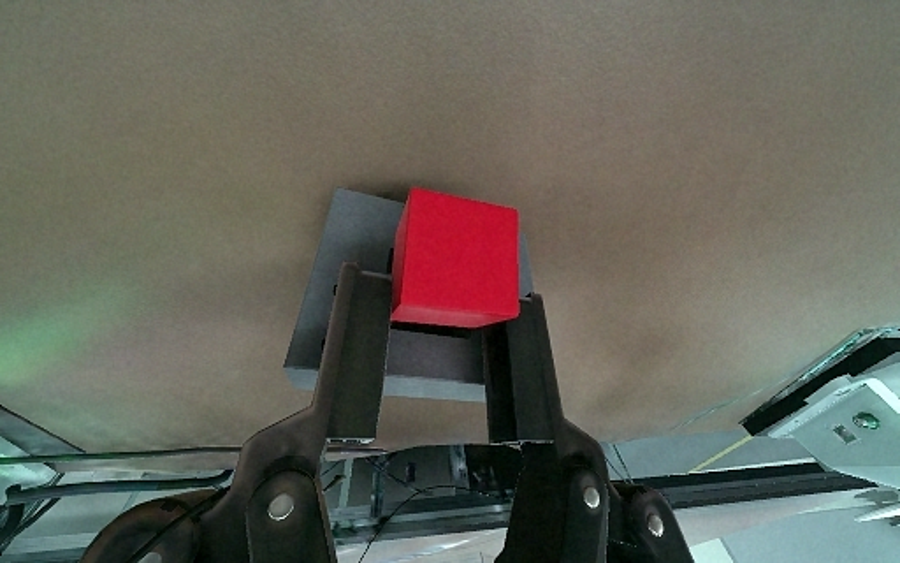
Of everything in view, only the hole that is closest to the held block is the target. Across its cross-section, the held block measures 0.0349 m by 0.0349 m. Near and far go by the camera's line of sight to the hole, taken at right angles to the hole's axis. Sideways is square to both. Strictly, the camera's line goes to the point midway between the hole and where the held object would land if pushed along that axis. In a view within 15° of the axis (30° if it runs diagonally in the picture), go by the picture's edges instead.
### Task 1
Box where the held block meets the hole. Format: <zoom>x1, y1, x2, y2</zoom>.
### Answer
<zoom>300, 180, 500, 380</zoom>
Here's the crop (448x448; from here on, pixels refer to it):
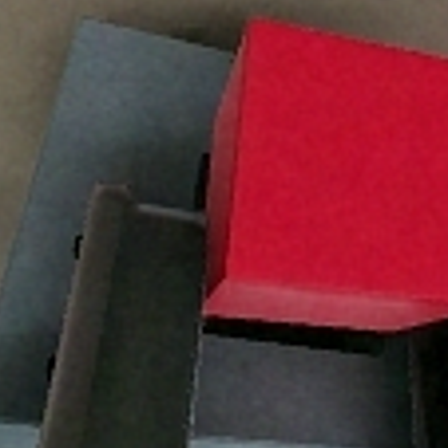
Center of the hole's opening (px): (289, 250)
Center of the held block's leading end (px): (304, 225)
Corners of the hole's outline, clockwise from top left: (200, 151), (379, 187), (384, 357), (175, 330)
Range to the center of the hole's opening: 12.7 cm
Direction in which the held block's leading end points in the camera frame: [-0.29, 0.24, 0.93]
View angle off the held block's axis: 20 deg
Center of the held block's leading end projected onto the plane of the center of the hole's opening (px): (288, 252)
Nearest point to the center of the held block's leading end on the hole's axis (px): (305, 223)
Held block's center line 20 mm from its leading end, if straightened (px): (342, 161)

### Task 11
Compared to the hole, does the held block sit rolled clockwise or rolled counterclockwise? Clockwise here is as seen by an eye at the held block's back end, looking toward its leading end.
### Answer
Counterclockwise

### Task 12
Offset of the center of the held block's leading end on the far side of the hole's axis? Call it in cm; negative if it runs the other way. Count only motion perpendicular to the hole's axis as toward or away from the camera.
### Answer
-0.05

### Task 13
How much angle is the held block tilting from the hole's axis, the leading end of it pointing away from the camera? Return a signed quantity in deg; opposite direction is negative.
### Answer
15

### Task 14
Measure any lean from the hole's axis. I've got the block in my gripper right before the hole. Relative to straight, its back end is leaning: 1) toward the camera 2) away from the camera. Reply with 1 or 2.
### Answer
1
